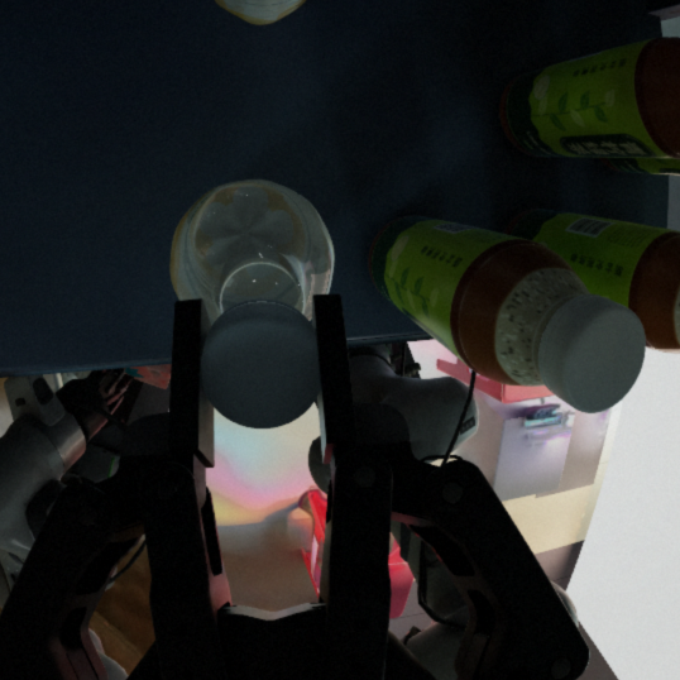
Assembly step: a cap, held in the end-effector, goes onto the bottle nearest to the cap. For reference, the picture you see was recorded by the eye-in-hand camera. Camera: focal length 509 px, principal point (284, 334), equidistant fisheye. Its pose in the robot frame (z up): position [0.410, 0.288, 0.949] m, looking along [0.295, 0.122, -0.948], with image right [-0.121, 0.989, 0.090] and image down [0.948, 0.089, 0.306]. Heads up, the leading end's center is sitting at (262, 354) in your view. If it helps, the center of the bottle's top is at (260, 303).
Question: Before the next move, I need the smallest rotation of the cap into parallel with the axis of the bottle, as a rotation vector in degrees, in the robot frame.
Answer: [-3, 0, 0]
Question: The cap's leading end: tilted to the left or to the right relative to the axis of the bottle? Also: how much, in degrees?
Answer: 3° right
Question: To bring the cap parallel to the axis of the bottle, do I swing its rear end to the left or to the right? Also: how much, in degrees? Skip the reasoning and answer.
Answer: 3° right
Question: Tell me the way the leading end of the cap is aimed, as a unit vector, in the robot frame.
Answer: [0.00, 0.06, -1.00]
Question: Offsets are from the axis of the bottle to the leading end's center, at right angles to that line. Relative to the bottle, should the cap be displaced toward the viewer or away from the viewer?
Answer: Toward the viewer
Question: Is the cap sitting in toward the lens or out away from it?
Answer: out
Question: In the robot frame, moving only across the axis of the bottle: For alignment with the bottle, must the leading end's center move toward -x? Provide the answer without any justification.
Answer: yes
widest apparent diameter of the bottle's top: 91 px
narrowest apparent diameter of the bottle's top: 87 px
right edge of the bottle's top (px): (305, 296)
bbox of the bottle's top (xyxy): [215, 259, 305, 346]
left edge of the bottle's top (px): (215, 310)
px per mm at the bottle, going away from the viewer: 3.6
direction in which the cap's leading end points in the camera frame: [-0.03, -0.30, 0.95]
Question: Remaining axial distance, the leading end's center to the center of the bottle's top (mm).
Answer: Can't tell exactly when looking along the axis: probably 2 to 16 mm. A look from the side would settle it.
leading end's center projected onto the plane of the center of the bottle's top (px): (260, 342)
